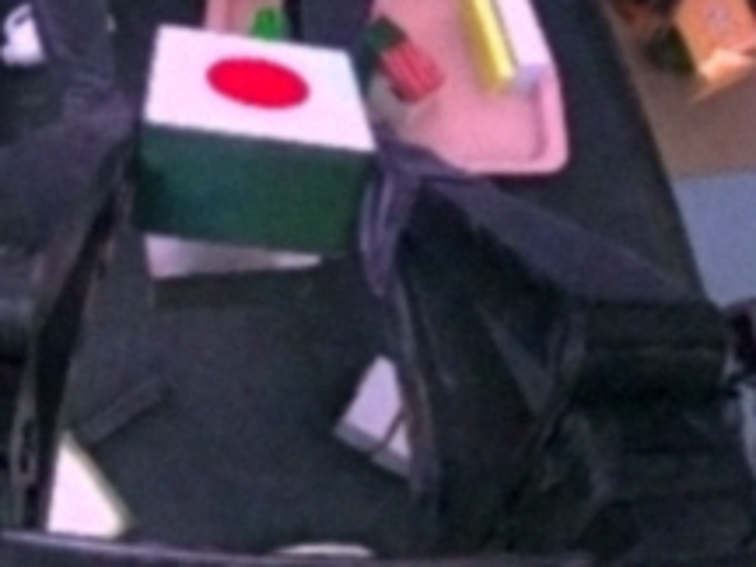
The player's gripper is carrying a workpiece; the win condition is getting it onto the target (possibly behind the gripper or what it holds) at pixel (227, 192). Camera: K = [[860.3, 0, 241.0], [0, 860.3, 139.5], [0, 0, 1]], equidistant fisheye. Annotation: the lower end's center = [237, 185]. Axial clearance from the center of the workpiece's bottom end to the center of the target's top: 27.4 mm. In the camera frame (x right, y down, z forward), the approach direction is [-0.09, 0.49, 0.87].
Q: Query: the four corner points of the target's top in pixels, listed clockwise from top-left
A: [135, 121], [299, 112], [324, 267], [146, 280]
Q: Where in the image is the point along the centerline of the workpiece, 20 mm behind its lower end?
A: [256, 90]
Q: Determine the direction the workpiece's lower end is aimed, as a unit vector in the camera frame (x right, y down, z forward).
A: [-0.16, 0.85, 0.50]
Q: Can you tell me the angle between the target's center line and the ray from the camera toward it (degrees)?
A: 26.3 degrees
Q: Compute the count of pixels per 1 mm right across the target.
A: 4.6
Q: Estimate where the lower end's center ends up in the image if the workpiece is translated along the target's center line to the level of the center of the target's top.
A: [226, 242]
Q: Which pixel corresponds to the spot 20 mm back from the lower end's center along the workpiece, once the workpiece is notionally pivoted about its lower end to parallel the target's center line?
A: [247, 131]
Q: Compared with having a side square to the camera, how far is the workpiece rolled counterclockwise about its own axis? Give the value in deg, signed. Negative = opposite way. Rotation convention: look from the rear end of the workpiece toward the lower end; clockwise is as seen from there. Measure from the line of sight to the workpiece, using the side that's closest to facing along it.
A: 6.9
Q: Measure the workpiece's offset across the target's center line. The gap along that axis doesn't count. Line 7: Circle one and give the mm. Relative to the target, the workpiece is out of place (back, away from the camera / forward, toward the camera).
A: Forward, toward the camera, 11.8 mm
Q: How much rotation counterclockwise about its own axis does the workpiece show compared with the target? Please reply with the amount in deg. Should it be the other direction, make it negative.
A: -9.4
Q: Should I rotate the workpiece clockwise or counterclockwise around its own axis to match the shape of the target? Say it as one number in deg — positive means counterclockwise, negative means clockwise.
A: 9.4
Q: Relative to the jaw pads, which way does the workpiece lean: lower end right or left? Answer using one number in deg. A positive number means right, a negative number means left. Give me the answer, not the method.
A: 0.1
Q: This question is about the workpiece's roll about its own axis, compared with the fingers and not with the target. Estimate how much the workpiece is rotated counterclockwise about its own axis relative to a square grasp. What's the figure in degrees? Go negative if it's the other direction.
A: 0.1
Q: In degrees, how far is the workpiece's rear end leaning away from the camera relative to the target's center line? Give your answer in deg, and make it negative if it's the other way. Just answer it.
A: 29.8
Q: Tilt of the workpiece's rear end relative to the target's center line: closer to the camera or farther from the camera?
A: farther
